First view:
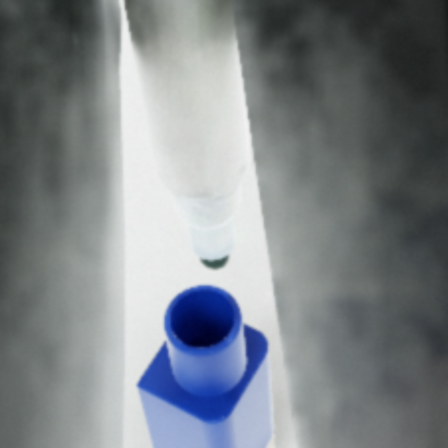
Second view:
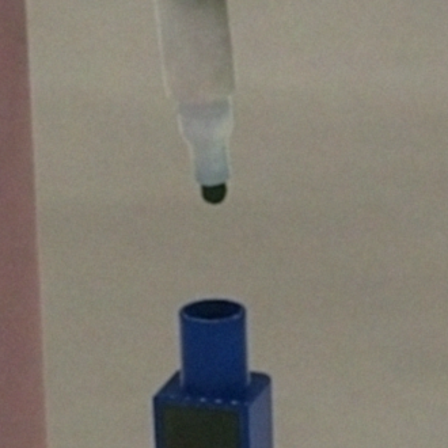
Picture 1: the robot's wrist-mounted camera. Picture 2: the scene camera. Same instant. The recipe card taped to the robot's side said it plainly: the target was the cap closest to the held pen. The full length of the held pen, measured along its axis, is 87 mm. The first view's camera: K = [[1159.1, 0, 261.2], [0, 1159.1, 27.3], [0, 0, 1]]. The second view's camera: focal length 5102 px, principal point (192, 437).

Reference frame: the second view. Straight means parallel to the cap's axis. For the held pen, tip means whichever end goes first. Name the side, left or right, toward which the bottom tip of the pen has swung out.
right
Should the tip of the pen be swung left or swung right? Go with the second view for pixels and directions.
It should be swung left.
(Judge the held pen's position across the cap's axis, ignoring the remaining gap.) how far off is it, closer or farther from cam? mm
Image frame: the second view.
farther, 3 mm
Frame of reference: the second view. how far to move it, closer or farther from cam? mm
closer, 3 mm
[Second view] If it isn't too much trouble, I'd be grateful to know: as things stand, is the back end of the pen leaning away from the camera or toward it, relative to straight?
Toward
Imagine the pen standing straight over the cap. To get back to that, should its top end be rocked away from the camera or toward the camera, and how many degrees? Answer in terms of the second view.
Away from the camera, 2 degrees.
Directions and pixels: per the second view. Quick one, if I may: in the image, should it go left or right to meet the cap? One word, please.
left
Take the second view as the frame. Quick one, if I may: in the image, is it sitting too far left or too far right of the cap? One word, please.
right
